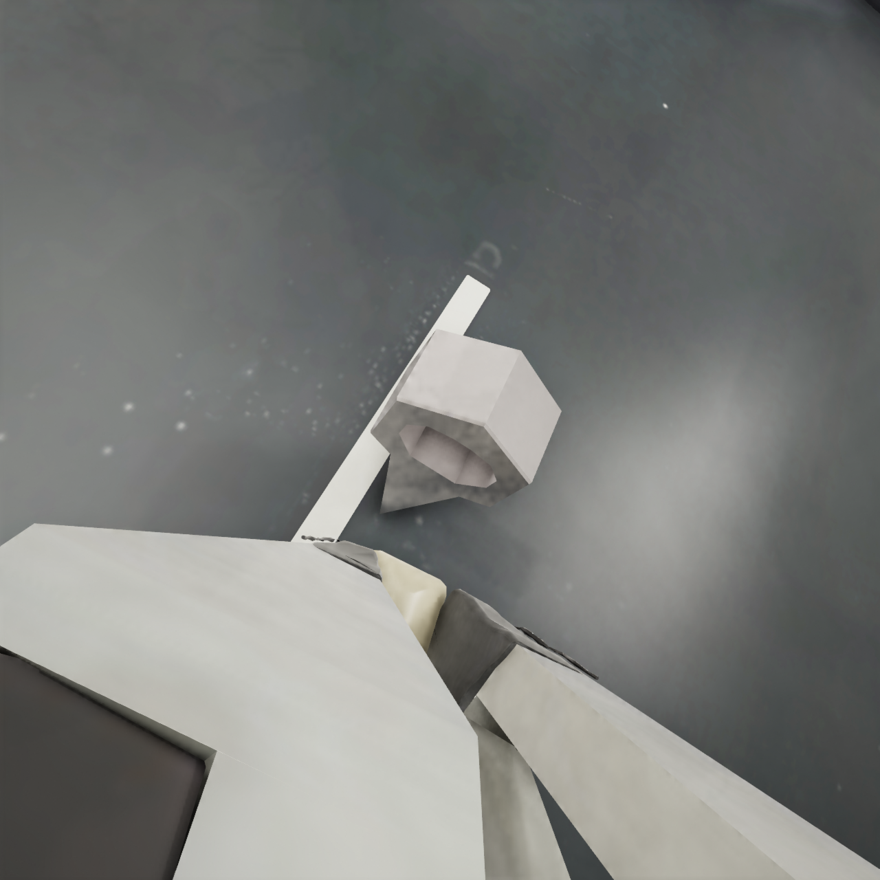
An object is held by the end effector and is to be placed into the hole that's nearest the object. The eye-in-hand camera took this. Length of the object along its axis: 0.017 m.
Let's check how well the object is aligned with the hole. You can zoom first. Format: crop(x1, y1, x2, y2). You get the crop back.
crop(280, 370, 610, 700)
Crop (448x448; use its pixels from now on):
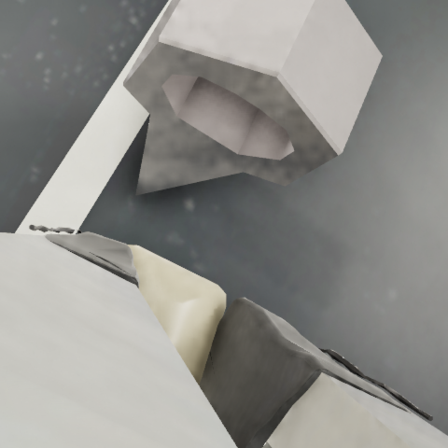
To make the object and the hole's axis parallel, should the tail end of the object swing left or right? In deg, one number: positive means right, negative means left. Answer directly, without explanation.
-5
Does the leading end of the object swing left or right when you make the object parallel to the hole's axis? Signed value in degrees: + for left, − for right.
-5
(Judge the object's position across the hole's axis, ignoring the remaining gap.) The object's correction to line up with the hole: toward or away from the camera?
Toward
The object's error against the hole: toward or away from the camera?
Away
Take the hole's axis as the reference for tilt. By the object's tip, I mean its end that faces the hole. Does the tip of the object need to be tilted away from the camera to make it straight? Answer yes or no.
no
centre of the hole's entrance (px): [226, 119]
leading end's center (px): [173, 268]
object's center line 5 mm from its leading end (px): [159, 304]
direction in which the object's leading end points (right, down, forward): [0.32, -0.80, 0.51]
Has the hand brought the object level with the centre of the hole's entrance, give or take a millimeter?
no
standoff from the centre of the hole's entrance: 22 mm
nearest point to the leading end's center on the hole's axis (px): [156, 257]
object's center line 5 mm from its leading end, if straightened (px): [156, 303]
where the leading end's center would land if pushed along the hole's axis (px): [241, 130]
